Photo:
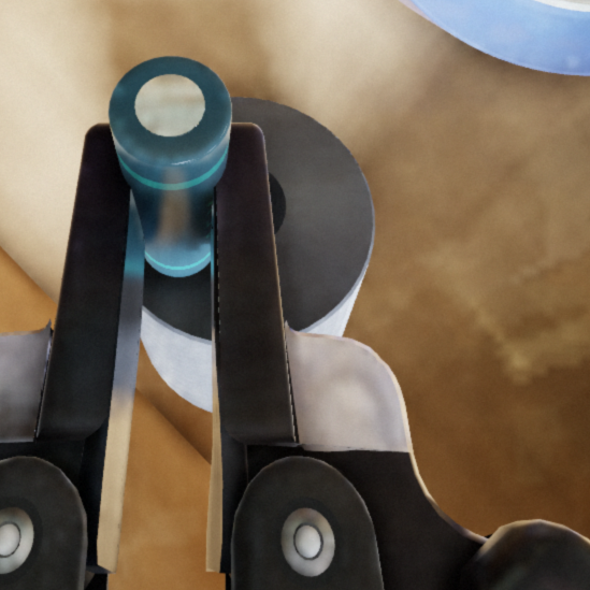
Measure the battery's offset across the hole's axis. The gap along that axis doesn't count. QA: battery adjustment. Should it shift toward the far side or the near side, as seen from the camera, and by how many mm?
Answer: Far side, 6.6 mm
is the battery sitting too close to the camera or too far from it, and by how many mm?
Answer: too close to the camera, 6.6 mm
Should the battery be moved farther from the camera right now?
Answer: Yes
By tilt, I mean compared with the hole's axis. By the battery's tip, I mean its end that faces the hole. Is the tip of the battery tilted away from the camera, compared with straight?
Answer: Yes
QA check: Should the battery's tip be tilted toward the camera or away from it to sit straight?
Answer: The tip should be tilted 8° toward the camera.
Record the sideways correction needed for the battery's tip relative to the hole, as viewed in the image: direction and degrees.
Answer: Right, 3°
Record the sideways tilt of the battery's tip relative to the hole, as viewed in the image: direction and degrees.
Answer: Left, 3°
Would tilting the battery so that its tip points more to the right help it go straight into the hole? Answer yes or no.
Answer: yes
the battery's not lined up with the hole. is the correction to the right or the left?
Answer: to the right
